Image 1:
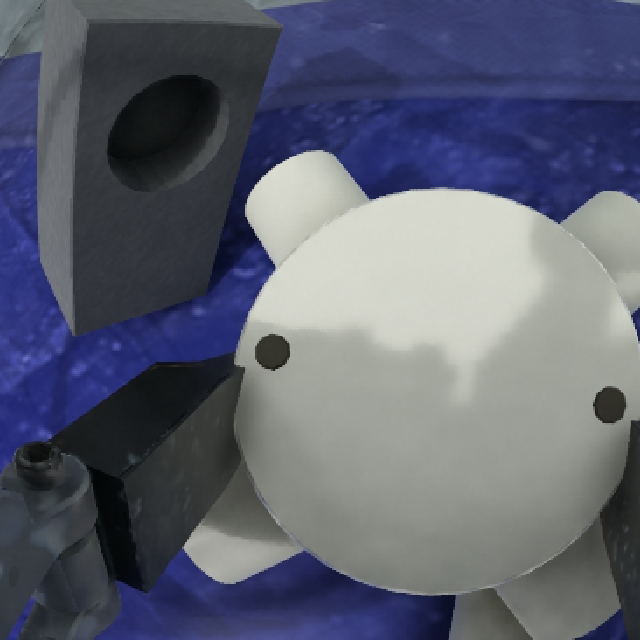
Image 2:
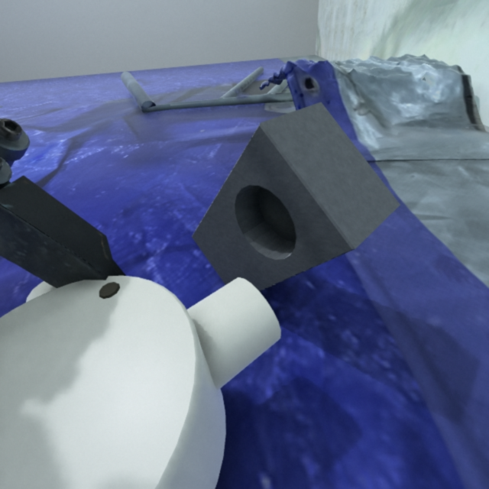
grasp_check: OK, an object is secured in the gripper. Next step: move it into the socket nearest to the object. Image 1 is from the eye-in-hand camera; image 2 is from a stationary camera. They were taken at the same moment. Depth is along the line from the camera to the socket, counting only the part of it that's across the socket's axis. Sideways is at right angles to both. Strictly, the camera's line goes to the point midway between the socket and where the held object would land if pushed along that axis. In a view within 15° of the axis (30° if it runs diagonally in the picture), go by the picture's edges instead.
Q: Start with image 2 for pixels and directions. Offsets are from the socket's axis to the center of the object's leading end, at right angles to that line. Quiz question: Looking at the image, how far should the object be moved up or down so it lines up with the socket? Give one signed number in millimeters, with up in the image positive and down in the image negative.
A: +22.3 mm
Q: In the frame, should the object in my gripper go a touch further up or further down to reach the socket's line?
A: up
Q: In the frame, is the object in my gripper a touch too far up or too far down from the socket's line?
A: down
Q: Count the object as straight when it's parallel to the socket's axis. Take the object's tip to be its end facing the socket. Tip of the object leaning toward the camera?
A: Yes
